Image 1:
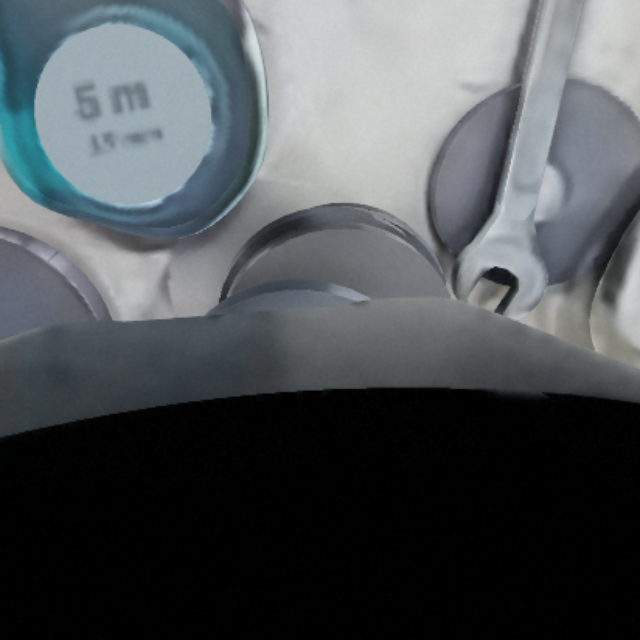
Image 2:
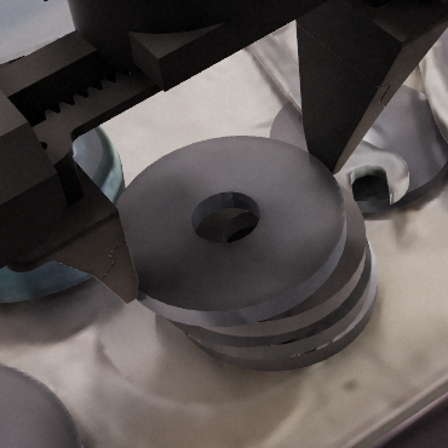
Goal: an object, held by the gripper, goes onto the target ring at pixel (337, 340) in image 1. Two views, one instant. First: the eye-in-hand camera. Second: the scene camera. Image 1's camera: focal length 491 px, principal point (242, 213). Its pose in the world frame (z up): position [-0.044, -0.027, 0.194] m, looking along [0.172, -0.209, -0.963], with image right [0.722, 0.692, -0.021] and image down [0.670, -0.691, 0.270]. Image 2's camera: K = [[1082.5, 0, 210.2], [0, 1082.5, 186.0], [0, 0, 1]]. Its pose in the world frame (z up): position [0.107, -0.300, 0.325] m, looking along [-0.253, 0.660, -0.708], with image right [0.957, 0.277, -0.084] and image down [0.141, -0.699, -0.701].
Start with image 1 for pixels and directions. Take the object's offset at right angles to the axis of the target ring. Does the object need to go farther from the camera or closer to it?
Closer to the camera, by 5.9 mm.
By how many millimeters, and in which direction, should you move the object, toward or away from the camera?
5.9 mm toward the camera
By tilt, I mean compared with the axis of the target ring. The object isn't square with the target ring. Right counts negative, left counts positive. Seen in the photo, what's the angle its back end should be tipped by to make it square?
-3°
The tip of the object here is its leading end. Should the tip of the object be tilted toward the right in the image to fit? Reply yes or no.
no
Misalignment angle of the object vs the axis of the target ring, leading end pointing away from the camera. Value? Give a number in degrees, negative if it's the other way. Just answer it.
3
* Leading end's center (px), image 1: (298, 400)
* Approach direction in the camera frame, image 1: [0.02, -0.27, 0.96]
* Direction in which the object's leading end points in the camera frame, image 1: [0.08, -0.24, 0.97]
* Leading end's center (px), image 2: (228, 233)
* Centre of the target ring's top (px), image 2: (255, 234)
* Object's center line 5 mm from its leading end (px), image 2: (226, 222)
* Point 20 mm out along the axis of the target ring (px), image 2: (251, 192)
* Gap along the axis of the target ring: 17.4 mm
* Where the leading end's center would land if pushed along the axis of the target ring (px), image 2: (232, 268)
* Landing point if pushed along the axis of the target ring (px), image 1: (293, 365)
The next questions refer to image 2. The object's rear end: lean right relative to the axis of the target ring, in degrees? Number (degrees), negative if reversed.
-4
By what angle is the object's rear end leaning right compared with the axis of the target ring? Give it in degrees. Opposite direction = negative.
-4
